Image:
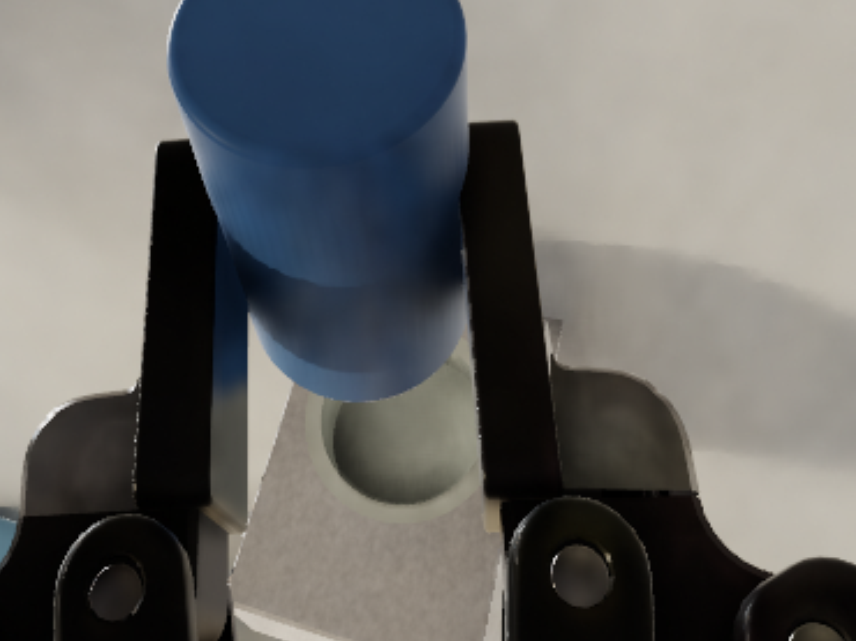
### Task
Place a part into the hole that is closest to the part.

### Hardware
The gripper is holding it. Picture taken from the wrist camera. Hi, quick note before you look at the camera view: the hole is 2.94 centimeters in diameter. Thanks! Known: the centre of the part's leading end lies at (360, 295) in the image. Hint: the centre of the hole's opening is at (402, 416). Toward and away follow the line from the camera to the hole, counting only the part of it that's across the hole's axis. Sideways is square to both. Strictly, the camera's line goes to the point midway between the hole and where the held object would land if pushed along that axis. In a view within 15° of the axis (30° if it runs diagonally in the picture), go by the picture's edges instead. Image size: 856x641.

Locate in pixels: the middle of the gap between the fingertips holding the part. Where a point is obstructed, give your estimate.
(343, 166)

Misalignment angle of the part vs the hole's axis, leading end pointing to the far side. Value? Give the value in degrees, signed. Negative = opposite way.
2

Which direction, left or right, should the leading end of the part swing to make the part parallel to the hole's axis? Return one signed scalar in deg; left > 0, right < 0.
-6

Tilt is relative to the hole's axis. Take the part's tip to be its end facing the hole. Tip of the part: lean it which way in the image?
Right

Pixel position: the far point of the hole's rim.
(369, 343)

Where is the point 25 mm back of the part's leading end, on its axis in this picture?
(343, 201)

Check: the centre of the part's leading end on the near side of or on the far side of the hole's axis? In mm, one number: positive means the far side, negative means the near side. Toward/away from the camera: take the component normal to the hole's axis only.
-7.9

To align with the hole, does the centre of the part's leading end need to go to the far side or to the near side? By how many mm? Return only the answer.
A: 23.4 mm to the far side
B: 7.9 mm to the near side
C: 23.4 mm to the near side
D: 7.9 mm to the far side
D

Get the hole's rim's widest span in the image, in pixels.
171

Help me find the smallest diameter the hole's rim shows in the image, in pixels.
164

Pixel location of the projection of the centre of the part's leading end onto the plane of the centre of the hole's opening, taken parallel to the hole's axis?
(430, 454)

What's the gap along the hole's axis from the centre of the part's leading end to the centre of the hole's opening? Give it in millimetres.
63.5 mm
